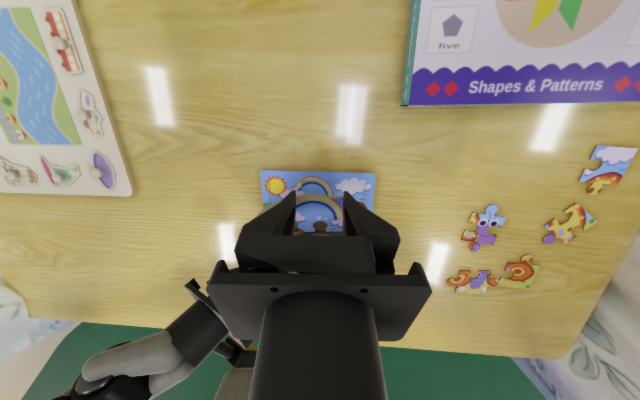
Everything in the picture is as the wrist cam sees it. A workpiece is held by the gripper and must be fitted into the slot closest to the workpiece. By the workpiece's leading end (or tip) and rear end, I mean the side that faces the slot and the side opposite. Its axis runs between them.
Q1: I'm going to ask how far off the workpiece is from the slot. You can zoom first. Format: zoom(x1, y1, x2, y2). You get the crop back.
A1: zoom(250, 140, 410, 300)
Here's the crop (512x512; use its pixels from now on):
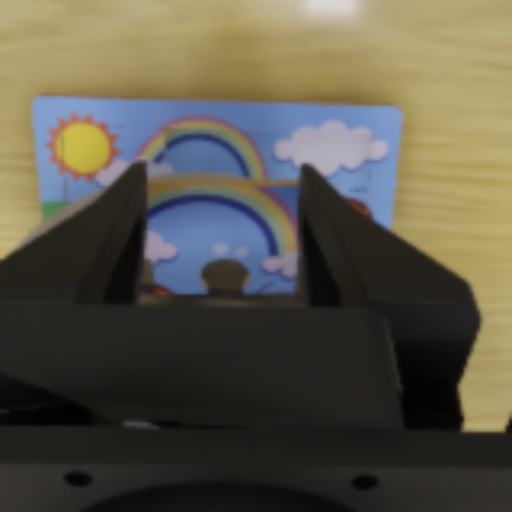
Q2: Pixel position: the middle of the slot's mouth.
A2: (186, 291)
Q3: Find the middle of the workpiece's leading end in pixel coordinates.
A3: (225, 291)
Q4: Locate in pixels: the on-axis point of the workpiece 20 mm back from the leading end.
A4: (224, 243)
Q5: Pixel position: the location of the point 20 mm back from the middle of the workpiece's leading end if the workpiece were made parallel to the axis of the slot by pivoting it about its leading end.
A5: (224, 242)
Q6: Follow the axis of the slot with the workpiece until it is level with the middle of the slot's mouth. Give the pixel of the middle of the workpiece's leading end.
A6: (225, 296)
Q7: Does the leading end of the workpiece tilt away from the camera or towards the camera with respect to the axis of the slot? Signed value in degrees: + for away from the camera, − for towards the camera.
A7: +1.1
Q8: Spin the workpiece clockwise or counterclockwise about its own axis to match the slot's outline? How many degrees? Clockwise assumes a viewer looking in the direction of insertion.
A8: 6.0° clockwise
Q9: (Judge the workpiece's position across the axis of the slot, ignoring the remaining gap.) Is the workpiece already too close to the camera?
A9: Yes
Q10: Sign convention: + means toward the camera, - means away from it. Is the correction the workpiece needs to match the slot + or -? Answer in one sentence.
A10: The correction is -.
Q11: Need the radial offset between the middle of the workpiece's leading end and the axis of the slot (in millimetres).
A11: 12.1
